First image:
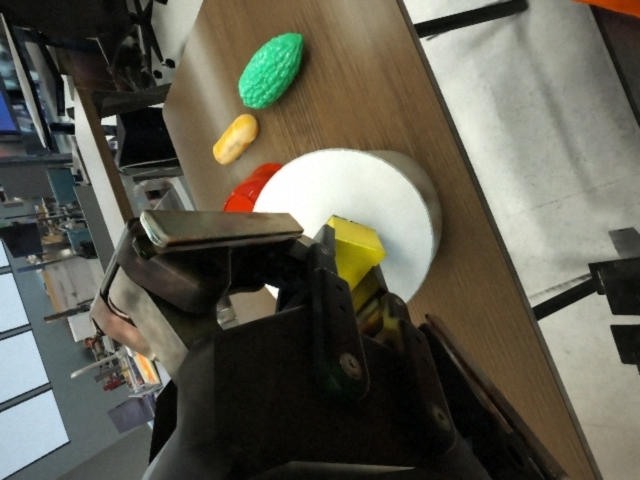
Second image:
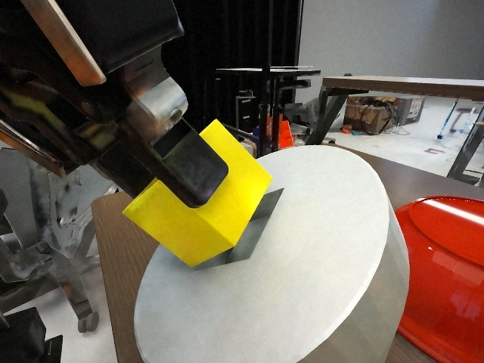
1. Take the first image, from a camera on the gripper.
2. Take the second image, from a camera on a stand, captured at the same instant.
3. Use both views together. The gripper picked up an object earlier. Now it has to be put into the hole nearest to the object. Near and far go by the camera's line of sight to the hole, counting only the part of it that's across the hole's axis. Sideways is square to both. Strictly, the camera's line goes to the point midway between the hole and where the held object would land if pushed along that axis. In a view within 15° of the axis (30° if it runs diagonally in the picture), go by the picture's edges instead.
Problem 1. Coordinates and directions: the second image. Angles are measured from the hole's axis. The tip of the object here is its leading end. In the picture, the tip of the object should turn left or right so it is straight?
left

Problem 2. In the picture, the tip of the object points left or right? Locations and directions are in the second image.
right

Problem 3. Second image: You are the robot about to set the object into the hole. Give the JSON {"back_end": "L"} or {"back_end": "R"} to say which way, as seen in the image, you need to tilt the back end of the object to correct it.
{"back_end": "R"}

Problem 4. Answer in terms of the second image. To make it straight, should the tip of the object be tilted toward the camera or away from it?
The tip should be tilted 10° away from the camera.

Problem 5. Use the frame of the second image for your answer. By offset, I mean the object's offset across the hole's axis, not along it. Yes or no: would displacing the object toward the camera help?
No

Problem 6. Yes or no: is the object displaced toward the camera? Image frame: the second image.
Yes

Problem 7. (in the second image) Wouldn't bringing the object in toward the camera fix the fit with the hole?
No
